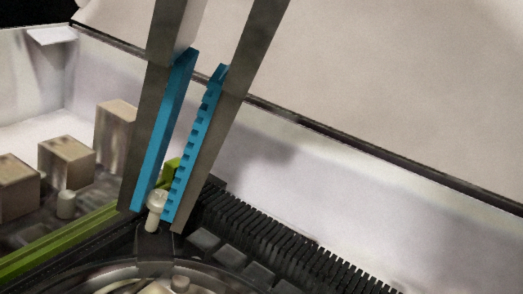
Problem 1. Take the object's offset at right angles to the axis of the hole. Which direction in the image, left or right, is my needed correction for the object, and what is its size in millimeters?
Right, 1.4 mm
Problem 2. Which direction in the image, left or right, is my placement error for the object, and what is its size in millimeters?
Left, 1.4 mm
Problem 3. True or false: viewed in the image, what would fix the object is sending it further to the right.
True
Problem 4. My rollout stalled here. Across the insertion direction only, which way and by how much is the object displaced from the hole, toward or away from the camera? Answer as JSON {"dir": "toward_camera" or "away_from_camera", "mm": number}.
{"dir": "toward_camera", "mm": 1.3}
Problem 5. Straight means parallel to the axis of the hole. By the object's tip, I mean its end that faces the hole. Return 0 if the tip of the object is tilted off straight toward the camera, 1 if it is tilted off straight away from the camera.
1
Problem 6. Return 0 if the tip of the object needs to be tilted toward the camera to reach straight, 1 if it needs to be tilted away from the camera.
0
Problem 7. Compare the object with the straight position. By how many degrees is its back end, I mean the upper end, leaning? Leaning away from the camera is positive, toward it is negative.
-8°
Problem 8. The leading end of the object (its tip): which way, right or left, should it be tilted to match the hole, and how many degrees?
Right, 5°
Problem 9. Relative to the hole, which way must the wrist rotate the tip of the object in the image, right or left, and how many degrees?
Right, 5 degrees
